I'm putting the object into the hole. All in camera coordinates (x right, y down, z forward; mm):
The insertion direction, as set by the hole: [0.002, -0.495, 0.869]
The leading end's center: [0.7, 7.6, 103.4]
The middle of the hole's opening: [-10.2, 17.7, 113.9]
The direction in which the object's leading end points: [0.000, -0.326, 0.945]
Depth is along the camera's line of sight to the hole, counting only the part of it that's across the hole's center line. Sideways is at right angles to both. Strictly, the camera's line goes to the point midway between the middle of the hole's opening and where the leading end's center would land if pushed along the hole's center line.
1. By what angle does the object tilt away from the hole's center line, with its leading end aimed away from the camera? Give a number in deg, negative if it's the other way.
+11
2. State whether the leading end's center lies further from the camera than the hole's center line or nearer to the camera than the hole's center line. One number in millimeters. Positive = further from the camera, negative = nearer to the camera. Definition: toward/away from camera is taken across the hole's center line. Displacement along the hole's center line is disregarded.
-14.8
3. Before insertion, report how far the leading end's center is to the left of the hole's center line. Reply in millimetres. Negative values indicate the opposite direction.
-9.8
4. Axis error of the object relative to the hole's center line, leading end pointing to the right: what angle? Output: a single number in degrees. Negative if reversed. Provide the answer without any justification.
+1
